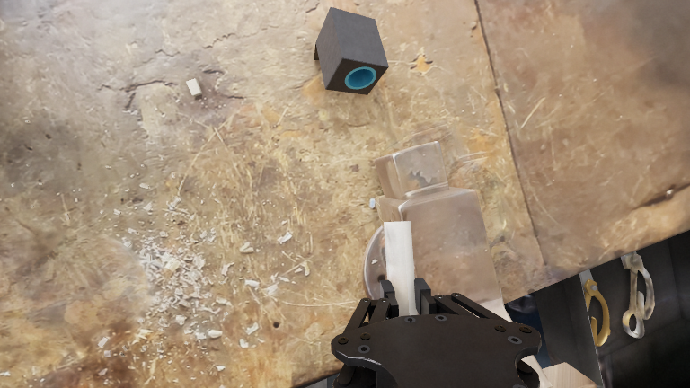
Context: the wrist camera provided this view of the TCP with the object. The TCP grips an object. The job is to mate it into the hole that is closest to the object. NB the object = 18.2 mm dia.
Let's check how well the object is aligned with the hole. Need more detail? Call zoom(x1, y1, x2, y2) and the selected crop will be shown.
zoom(180, 0, 540, 360)
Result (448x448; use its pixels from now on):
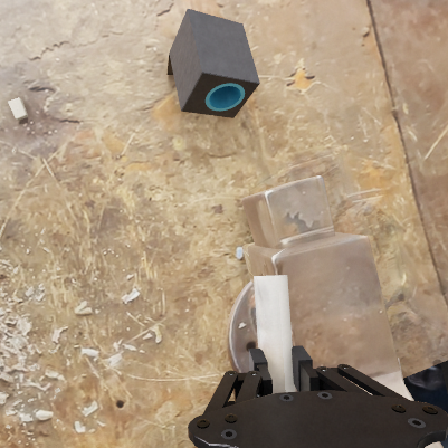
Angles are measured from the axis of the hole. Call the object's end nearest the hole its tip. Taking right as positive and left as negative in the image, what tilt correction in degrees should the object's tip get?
-10°
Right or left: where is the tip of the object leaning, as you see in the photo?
right
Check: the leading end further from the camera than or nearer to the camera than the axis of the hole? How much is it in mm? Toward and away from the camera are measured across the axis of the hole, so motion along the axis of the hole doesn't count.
0 mm
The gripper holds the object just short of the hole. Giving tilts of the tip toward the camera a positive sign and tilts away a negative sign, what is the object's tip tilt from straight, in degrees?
+12°
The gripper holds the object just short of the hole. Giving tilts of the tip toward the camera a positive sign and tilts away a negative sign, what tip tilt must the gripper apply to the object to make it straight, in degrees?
-12°
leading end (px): (270,274)
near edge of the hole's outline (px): (222,87)
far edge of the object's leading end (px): (270,274)
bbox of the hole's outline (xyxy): [209, 86, 240, 108]
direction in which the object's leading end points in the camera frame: [-0.05, -1.00, 0.06]
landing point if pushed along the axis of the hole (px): (225,97)
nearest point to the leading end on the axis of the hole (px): (269,275)
